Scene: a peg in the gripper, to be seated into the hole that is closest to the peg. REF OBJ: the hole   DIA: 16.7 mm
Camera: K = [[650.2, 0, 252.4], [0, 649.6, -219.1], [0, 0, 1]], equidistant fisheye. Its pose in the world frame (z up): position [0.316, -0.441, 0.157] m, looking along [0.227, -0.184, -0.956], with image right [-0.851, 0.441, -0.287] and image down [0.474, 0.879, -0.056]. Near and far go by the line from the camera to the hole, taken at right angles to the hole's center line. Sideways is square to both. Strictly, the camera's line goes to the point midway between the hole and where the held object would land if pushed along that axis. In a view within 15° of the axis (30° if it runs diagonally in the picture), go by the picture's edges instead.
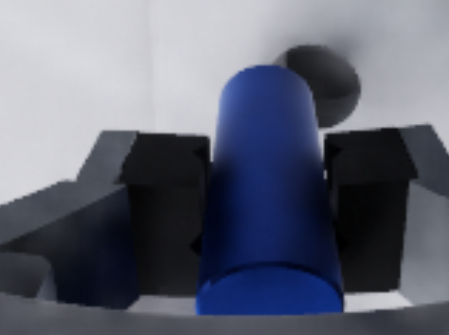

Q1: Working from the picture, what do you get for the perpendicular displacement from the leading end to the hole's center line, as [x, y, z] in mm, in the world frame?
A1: [-6.5, 2.3, 0.0]
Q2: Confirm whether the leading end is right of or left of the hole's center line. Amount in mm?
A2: 5.6 mm left
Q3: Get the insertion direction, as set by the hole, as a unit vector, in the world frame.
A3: [0.00, 0.00, -1.00]
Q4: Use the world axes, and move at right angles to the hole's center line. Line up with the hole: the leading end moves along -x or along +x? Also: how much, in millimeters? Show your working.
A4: Move right ≈ 5.6 mm, along [-0.59, 0.81, 0.00]
Move farther from the camera ≈ -3.9 mm, along [0.81, 0.59, 0.00]
x: 5.6 × -0.59 + -3.9 × 0.81 = -6.5 mm
Answer: 6.5 mm -x
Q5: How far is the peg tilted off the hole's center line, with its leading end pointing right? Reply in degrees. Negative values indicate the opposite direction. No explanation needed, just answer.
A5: -17
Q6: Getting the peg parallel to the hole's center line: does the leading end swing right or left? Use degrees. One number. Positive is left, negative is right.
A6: -17
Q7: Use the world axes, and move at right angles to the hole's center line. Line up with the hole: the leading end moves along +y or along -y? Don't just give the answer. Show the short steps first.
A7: Move right ≈ 5.6 mm, along [-0.59, 0.81, 0.00]
Move farther from the camera ≈ -3.9 mm, along [0.81, 0.59, 0.00]
y: 5.6 × 0.81 + -3.9 × 0.59 = 2.2 mm
Answer: +y
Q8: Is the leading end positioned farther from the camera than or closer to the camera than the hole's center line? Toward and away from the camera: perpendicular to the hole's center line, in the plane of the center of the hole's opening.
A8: farther
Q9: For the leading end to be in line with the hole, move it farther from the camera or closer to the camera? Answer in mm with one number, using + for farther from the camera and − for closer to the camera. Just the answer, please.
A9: -3.9
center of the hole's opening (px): (313, 88)
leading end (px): (266, 103)
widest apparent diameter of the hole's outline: 94 px
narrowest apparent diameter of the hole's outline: 83 px
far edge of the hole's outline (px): (291, 122)
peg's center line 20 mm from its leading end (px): (267, 169)
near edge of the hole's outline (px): (335, 51)
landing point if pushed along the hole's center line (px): (275, 89)
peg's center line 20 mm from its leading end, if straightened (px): (228, 157)
